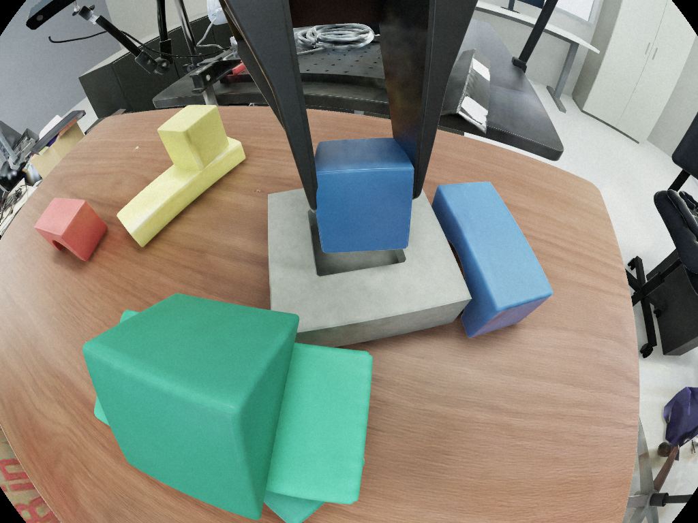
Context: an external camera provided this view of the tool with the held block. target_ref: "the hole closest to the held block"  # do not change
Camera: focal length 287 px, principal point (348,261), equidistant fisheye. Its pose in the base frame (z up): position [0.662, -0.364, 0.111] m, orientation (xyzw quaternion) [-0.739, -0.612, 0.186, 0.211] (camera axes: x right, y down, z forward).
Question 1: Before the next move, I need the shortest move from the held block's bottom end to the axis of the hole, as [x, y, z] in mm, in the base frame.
[-2.0, -3.1, 0.0]
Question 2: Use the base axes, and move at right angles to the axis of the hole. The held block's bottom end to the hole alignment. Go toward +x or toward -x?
-x
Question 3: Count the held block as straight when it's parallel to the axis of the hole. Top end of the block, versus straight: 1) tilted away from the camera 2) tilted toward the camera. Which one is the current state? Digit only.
1
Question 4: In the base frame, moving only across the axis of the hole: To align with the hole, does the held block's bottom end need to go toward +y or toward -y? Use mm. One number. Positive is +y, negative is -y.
-3.1
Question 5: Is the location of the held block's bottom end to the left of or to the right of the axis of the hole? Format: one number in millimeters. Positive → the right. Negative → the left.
3.4
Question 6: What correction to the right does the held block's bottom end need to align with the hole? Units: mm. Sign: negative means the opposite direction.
-3.4
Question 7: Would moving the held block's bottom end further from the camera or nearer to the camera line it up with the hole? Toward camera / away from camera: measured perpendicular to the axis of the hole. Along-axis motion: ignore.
Further
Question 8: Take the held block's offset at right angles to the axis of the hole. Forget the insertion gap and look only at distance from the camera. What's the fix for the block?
Move it away from the camera.
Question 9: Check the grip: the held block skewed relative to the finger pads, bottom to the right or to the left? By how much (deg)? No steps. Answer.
0 deg
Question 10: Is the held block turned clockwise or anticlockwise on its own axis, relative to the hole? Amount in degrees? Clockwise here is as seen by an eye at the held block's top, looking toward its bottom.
Clockwise, 9 deg
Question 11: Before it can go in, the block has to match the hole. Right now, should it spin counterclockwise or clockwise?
counterclockwise
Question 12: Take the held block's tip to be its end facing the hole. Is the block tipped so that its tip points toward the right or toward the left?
Its tip points toward the right.
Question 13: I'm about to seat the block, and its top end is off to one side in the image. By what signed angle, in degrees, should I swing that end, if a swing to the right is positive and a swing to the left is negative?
3°
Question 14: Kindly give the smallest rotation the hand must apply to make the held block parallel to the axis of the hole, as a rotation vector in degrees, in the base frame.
[0, 15, 0]
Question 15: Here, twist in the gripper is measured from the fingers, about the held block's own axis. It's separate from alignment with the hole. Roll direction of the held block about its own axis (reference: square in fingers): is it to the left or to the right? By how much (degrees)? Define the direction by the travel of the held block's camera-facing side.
Left, 8 deg
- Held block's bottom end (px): (363,227)
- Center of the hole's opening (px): (353,233)
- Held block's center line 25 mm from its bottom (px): (360,163)
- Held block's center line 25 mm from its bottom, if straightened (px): (364,174)
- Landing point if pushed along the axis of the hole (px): (362,236)
